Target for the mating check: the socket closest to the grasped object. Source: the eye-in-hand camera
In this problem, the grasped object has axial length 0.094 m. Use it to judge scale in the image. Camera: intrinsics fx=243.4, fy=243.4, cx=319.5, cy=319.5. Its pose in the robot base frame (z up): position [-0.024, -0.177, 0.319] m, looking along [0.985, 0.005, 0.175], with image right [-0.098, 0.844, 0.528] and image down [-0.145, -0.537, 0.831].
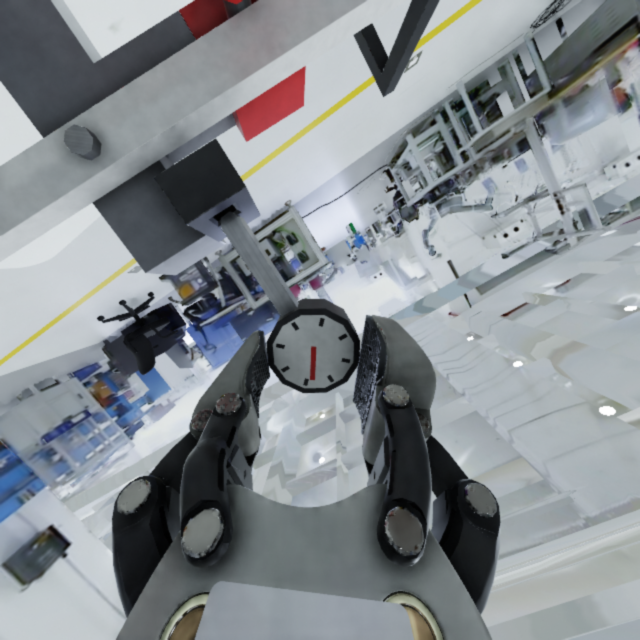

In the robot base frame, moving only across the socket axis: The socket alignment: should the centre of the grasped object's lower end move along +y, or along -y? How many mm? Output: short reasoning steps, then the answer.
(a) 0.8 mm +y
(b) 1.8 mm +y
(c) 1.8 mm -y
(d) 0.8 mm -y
Move right ≈ -0.5 mm, along [0.08, 1.00, 0.00]
Move to the far side ≈ 3.7 mm, along [1.00, -0.08, 0.00]
y: -0.5 × 1.0 + 3.7 × -0.08 = -0.8 mm
Answer: d
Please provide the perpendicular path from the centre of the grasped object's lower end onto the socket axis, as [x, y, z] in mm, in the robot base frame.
[3.7, -0.8, 0.0]
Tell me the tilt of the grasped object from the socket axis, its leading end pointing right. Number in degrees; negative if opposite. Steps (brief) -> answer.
Leading end at (227, 214)
50 mm back along its center line: (290, 309)
If it were straight, that would be at (290, 311)
The difference has a component of 1.0 px right
At about 2.09 px/mm, that's 1.0 / 2.09 = 0.5 mm
Its tail end leans asin(0.5 / 50) = 1° that way, so its leading end points left
Answer: -1
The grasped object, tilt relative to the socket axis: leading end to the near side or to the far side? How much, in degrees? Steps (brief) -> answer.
If it were straight, the grasped object would be seen about 71° from end-on
It's seen about 76° from end-on
Its tail end leans 76 - 71 = 5° to the far side, so its leading end points to the near side
Answer: 5° to the near side
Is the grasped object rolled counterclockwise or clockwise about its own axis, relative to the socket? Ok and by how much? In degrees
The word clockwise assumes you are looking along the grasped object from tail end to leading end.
9° counterclockwise
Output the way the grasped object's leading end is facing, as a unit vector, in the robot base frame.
[-0.09, 0.00, -1.00]
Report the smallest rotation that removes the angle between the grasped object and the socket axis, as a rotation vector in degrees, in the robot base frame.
[0, -5, 0]
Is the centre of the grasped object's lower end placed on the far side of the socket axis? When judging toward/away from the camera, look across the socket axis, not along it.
no
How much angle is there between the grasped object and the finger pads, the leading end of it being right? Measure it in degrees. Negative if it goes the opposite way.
-31
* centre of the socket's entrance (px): (226, 215)
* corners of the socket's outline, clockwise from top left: (209, 219), (234, 203), (240, 212), (218, 226)
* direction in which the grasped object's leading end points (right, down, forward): [-0.52, -0.81, -0.26]
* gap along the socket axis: 1.3 mm
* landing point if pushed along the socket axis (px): (225, 212)
